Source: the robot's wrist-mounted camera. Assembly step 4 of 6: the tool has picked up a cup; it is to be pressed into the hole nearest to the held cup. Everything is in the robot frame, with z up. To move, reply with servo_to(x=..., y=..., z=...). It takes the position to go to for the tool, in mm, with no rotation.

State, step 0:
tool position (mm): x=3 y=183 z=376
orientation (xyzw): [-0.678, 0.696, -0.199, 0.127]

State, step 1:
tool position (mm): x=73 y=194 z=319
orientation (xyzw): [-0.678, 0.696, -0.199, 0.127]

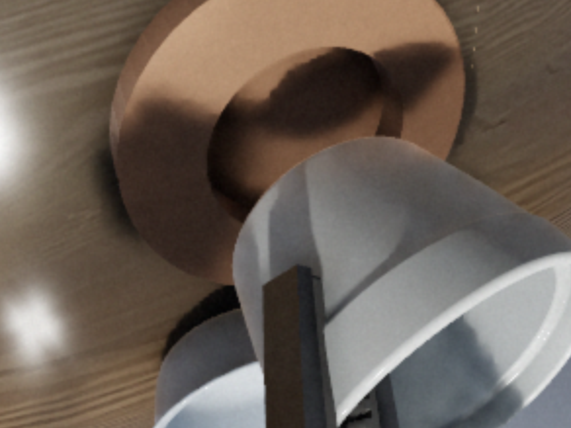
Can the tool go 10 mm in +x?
servo_to(x=83, y=194, z=319)
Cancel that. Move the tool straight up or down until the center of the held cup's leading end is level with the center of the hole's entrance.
servo_to(x=73, y=194, z=278)
